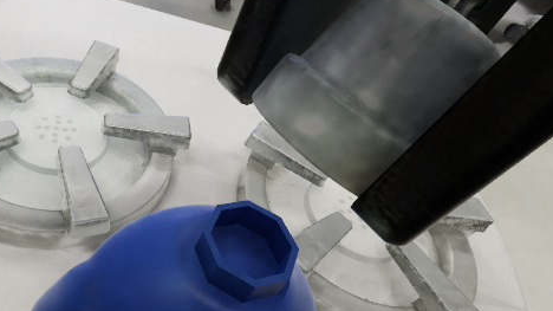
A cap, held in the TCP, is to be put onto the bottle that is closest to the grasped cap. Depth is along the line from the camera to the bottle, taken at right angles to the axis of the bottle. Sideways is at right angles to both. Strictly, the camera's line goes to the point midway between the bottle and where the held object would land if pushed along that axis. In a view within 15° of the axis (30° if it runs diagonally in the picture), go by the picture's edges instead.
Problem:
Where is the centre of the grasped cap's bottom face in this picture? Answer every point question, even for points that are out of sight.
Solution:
(313, 147)

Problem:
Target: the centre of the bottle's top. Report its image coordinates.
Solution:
(251, 239)

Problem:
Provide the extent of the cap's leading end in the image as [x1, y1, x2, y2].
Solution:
[249, 96, 380, 207]

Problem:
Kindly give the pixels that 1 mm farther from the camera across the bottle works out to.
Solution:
3.9

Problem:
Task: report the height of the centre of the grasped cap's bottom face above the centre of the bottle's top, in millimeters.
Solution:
26.6 mm

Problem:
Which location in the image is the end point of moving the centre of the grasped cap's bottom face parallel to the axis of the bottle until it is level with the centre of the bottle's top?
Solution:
(250, 238)

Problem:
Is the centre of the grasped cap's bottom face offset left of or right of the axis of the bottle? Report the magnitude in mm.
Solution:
Left, 0.4 mm

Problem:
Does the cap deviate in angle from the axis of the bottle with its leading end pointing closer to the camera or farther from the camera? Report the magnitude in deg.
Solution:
Closer, 26.4°

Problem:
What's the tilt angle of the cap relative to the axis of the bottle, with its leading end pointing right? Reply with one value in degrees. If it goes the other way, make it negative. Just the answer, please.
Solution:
-8.6
